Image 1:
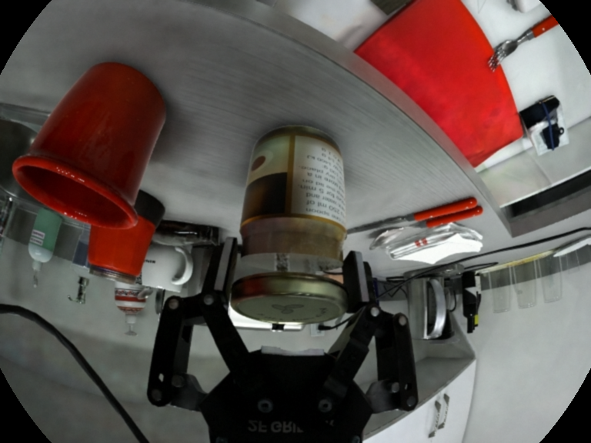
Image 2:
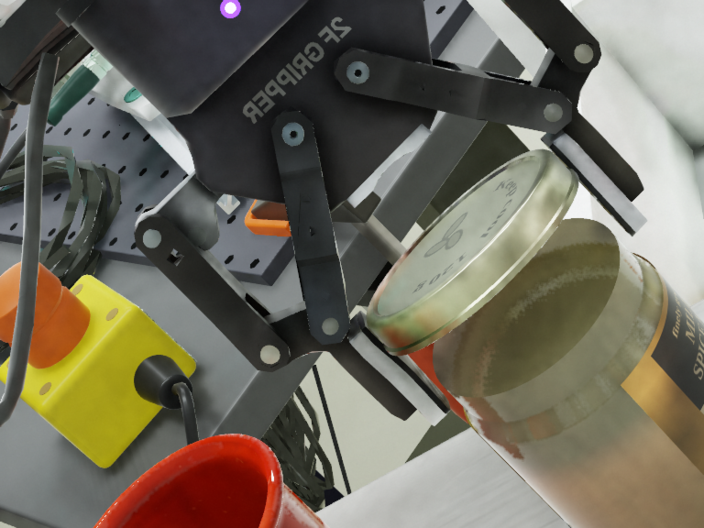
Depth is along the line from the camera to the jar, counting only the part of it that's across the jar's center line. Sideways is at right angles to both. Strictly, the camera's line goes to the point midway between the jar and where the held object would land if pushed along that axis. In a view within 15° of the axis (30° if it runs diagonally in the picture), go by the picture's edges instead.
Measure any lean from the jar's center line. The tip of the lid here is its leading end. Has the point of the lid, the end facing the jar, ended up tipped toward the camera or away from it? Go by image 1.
Away from it
